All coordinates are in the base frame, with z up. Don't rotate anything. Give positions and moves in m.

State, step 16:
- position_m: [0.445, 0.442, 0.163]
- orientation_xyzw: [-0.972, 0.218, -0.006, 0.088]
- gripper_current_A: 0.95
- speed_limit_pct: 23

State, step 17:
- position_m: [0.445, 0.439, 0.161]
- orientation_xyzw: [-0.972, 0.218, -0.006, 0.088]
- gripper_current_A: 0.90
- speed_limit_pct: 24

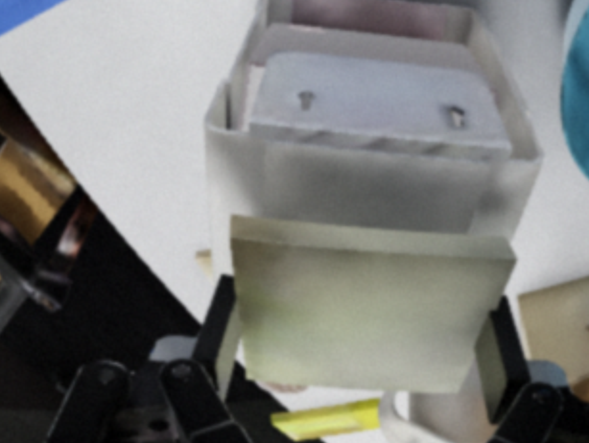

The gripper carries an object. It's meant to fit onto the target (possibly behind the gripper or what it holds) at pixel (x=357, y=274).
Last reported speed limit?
24%
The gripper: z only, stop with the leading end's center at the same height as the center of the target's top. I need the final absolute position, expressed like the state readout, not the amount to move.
[0.445, 0.439, 0.135]
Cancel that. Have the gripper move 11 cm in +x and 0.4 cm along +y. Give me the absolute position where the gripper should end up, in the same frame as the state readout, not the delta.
[0.555, 0.443, 0.161]
